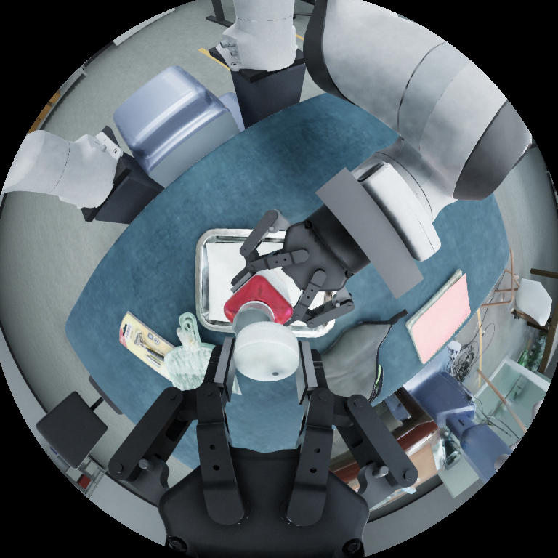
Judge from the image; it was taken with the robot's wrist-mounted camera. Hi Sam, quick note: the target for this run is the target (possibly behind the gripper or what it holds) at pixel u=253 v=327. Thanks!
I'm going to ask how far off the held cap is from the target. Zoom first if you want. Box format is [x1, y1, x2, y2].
[190, 270, 320, 400]
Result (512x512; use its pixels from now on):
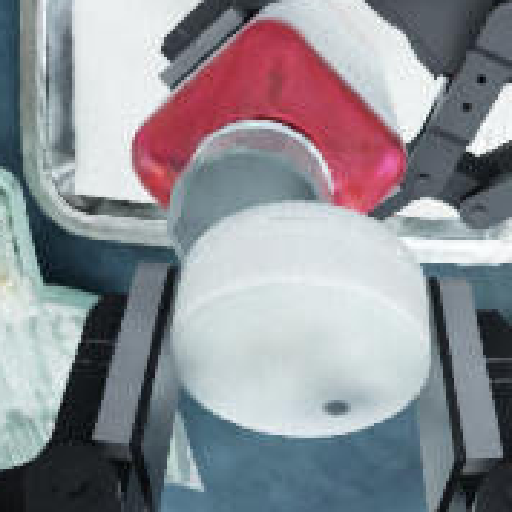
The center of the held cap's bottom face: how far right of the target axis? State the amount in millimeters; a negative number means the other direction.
12.0
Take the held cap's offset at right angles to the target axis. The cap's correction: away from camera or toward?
Away from the camera.
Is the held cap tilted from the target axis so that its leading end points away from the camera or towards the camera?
Towards
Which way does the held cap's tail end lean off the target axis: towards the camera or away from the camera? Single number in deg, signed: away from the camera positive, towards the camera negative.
20
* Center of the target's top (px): (248, 226)
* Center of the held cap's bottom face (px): (303, 289)
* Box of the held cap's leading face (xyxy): [183, 198, 424, 363]
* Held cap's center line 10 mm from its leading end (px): (300, 334)
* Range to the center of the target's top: 16.7 cm
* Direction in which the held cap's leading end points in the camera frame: [-0.01, -0.47, 0.88]
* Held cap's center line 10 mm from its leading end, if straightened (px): (301, 318)
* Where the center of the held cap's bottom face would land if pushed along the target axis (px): (308, 219)
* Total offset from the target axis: 12.6 mm
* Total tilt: 20°
